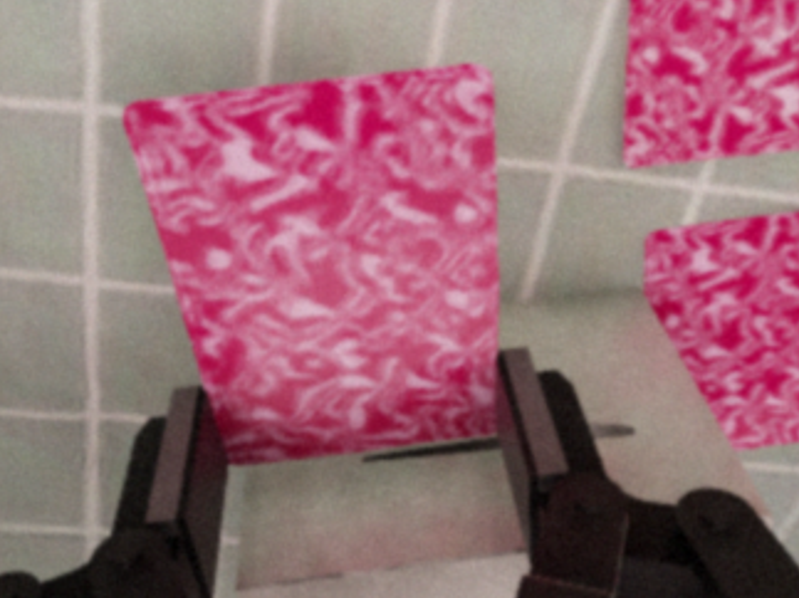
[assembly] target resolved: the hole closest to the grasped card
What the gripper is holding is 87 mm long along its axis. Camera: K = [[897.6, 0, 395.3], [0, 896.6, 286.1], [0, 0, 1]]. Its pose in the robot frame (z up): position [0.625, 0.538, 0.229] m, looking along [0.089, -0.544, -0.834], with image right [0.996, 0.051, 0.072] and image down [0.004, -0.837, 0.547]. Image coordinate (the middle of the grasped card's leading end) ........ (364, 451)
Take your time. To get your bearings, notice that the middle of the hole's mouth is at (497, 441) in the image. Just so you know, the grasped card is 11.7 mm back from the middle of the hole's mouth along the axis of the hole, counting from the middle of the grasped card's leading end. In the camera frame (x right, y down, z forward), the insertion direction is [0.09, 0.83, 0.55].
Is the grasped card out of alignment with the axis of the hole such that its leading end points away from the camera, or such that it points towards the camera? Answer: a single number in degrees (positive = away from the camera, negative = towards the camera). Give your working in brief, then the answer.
If it were straight, the grasped card would be seen about 46° from end-on
It's seen about 39° from end-on
Its back end leans 46 - 39 = 7° towards the camera, so its leading end points away from the camera
Final answer: 7
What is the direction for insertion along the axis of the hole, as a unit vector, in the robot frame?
[0.15, -0.99, 0.00]
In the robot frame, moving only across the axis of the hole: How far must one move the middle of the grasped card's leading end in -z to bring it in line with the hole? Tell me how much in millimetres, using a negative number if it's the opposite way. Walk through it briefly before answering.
Move right ≈ 29.2 mm, along [0.99, 0.15, 0.04]
Move away from the camera ≈ 11.6 mm, along [0.04, 0.01, -1.00]
z: 29.2 × 0.04 + 11.6 × -1.0 = -10.4 mm
Final answer: 10.4
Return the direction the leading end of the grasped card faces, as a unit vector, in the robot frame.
[0.13, -0.98, -0.13]
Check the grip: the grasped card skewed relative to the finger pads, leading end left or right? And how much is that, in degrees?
0 deg
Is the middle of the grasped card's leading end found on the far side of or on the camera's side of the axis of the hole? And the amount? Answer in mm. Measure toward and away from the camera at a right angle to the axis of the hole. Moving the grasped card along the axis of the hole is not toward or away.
Camera's side, 11.6 mm
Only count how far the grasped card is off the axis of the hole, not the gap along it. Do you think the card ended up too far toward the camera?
Yes
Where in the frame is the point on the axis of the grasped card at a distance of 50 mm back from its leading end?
(336, 270)
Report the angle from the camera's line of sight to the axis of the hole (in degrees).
46 deg
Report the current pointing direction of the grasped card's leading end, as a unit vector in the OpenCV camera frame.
[0.07, 0.75, 0.65]
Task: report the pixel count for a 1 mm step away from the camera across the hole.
3.1
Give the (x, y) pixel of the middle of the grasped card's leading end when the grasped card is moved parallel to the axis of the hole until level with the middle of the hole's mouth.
(370, 490)
